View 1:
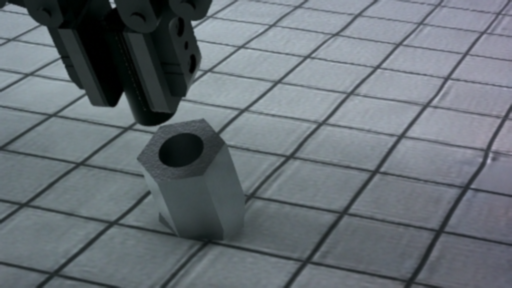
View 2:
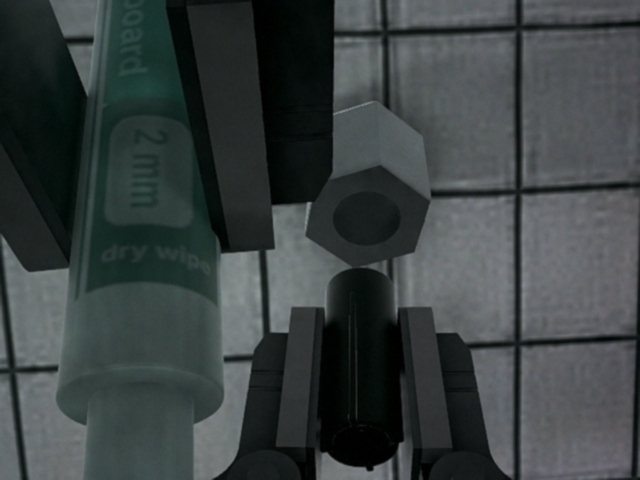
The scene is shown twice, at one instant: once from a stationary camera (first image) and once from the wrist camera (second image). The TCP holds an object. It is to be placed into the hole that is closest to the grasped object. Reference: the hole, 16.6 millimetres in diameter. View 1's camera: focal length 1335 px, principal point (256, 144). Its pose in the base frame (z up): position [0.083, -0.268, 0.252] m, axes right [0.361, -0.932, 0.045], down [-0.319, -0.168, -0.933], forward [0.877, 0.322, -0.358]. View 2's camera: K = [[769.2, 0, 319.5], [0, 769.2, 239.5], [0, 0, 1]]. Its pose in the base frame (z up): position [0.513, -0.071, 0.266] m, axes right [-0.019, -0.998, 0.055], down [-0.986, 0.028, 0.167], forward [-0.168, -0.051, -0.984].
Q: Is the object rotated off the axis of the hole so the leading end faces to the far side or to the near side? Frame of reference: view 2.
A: Far side

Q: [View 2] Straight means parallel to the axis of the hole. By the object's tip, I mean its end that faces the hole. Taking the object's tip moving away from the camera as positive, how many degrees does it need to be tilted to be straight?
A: -1.5°

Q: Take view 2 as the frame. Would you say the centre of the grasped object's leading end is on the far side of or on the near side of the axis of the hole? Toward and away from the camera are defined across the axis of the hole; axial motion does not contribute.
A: Far side

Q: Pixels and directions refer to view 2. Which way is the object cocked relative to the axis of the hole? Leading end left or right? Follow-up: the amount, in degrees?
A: Right, 0.3 deg
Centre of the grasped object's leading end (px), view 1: (155, 110)
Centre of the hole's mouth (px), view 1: (181, 150)
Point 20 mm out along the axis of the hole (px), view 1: (166, 110)
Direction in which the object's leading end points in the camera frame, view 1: [0.21, 0.69, 0.69]
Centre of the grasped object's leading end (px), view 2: (360, 294)
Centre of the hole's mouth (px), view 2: (366, 219)
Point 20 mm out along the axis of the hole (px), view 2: (368, 273)
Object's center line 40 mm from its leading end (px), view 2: (361, 438)
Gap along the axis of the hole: 23 mm
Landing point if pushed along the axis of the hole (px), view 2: (359, 229)
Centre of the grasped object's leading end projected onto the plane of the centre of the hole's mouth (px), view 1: (173, 156)
